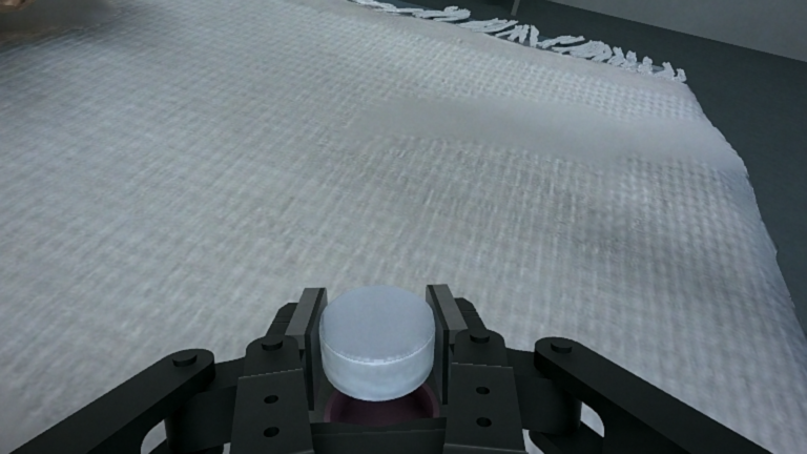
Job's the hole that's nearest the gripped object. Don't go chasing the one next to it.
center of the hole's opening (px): (381, 411)
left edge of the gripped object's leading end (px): (322, 361)
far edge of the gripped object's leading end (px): (376, 321)
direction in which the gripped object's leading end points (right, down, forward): [-0.01, 0.87, 0.50]
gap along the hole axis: 27.3 mm
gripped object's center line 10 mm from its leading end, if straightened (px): (376, 333)
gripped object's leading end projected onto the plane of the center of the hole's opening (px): (381, 417)
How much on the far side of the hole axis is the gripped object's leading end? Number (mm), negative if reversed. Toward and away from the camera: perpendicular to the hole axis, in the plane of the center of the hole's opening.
-2.6
